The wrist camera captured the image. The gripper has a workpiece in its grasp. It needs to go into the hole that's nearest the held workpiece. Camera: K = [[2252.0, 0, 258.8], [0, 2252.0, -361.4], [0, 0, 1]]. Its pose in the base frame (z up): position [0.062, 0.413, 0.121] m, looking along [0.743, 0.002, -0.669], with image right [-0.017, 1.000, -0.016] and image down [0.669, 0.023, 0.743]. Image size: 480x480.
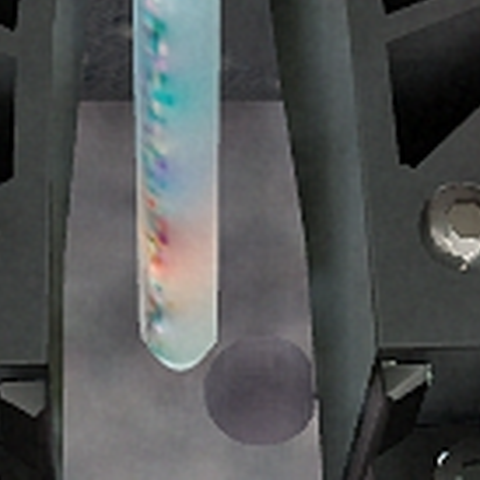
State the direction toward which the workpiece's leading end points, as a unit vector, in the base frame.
[1.00, 0.00, 0.07]

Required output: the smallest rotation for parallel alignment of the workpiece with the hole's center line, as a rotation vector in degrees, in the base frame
[0, 4, 3]

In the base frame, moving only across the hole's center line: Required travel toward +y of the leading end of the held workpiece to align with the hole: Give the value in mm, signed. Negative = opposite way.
+7

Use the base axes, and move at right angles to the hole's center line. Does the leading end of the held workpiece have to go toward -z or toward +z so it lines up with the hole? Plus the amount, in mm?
0 mm

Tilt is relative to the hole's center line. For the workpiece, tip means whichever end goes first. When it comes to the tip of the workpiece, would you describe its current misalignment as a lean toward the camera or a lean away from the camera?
Toward

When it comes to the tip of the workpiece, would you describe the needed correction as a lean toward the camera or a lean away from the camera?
Away

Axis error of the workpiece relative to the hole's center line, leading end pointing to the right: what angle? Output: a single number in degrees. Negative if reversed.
-4

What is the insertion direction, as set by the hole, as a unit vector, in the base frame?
[1.00, 0.06, 0.00]
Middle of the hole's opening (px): (262,390)
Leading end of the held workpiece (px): (180,349)
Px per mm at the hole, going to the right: 10.6
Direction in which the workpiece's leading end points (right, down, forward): [-0.02, 0.72, 0.69]
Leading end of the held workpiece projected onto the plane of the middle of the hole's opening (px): (187,394)
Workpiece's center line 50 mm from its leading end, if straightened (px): (137,59)
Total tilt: 5°
